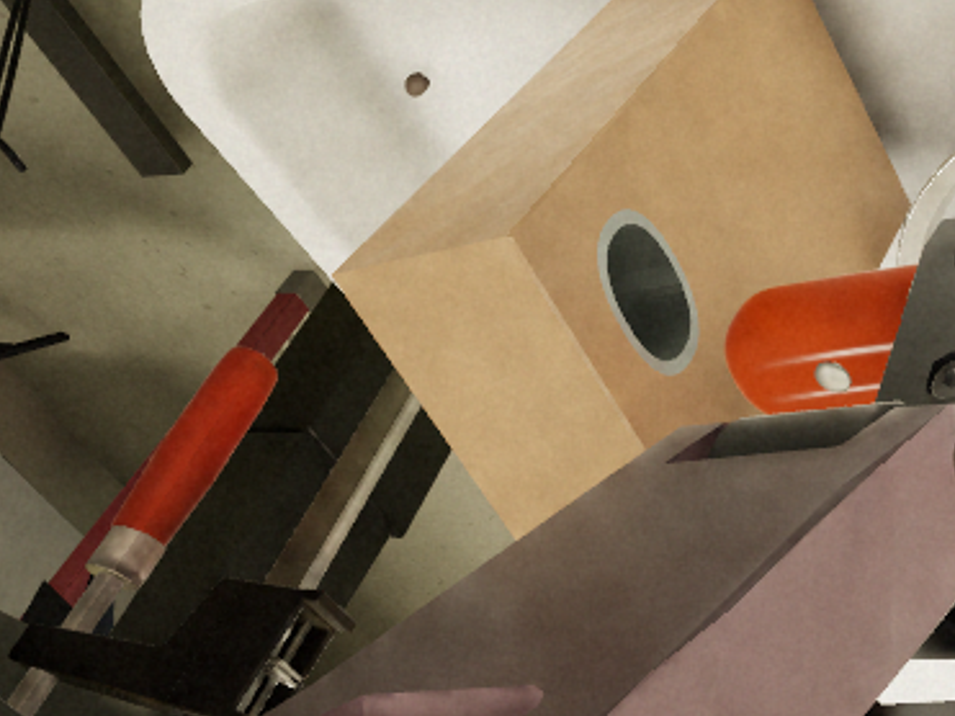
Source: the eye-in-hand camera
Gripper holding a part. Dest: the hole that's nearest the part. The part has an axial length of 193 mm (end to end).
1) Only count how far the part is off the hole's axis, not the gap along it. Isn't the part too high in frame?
No

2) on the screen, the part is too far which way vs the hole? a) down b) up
a

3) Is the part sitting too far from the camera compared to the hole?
Yes

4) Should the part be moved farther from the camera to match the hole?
No
